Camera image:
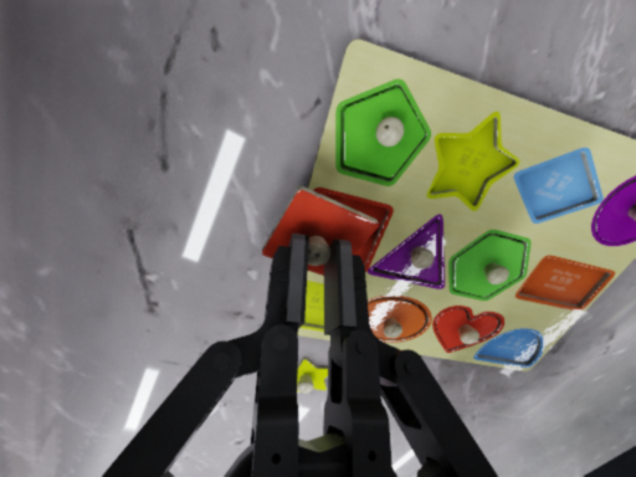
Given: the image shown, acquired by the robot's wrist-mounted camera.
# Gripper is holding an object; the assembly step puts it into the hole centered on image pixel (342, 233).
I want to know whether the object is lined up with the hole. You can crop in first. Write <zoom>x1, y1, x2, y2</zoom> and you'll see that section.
<zoom>170, 50, 430, 310</zoom>
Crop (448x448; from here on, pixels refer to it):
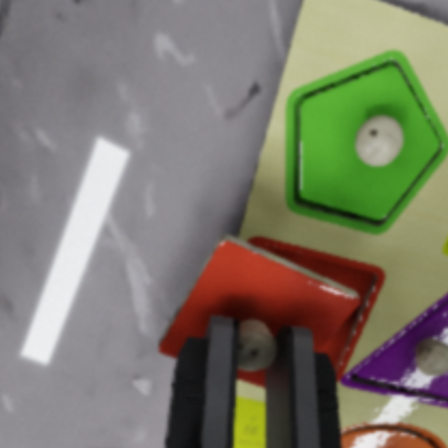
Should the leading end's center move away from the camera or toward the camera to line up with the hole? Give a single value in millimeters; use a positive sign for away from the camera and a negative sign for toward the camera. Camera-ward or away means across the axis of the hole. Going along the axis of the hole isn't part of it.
16.9
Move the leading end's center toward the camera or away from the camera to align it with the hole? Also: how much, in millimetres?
away, 16.9 mm
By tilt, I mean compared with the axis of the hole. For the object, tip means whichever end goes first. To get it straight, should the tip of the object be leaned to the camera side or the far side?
Lean it 13° to the far side.
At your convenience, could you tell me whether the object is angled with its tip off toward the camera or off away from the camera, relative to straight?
Toward
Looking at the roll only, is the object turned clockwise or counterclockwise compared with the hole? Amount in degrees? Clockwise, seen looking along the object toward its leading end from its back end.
clockwise, 13 deg
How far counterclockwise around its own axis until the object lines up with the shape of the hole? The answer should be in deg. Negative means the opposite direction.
13
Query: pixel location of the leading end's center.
[255, 319]
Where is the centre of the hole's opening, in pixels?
[296, 316]
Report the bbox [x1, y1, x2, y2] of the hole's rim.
[218, 240, 380, 380]
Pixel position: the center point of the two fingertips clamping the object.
[253, 361]
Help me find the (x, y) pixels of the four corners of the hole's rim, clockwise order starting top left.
[252, 240], [380, 273], [334, 380], [218, 356]
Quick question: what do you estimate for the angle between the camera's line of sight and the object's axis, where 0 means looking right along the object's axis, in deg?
40 deg
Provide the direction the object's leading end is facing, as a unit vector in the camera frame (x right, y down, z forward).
[-0.06, -0.65, 0.76]
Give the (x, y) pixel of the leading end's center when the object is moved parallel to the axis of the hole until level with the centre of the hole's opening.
[250, 280]
